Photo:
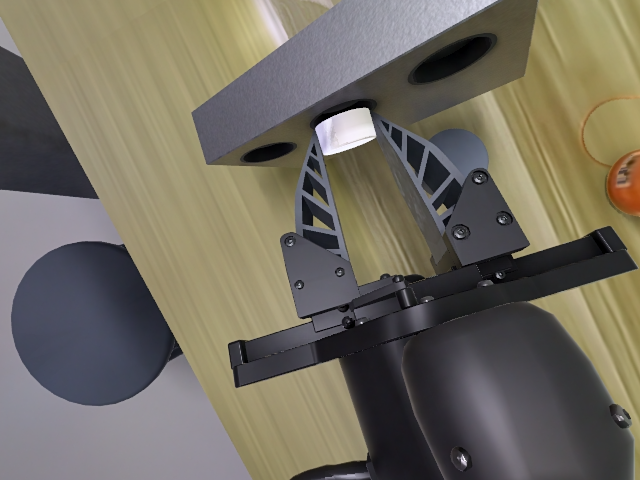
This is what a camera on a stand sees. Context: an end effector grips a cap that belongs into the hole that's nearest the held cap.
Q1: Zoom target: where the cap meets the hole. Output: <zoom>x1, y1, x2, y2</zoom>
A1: <zoom>290, 50, 420, 180</zoom>
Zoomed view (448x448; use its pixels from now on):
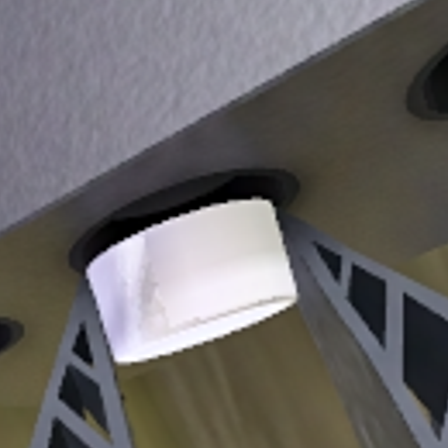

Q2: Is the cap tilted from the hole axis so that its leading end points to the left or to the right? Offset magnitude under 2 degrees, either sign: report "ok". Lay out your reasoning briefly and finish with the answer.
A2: Leading end at (177, 235)
10 mm back along its center line: (197, 305)
If it were straight, that would be at (196, 304)
The difference has a component of 1.5 px to the right
At about 7.1 px/mm, that's 1.5 / 7.1 = 0.2 mm
Its tail end leans asin(0.2 / 10) = 1° that way, so its leading end points to the left
Final answer: ok

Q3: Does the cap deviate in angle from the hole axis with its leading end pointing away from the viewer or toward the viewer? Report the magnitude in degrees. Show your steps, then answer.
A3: If it were straight, the cap would be seen about 73° from end-on
It's seen about 80° from end-on
Its tail end leans 80 - 73 = 7° away from the viewer, so its leading end points toward the viewer
Final answer: 7 degrees toward

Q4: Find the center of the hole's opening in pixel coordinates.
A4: (182, 227)

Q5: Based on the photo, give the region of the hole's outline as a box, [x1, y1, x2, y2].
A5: [81, 174, 286, 272]

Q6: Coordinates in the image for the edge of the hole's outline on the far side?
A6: (190, 257)

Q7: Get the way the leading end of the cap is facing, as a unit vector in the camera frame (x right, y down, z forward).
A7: [-0.31, -0.94, -0.16]

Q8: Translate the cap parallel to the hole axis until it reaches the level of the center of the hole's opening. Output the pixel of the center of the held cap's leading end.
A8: (173, 222)

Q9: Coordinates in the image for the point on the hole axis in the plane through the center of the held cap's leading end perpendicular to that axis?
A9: (186, 240)
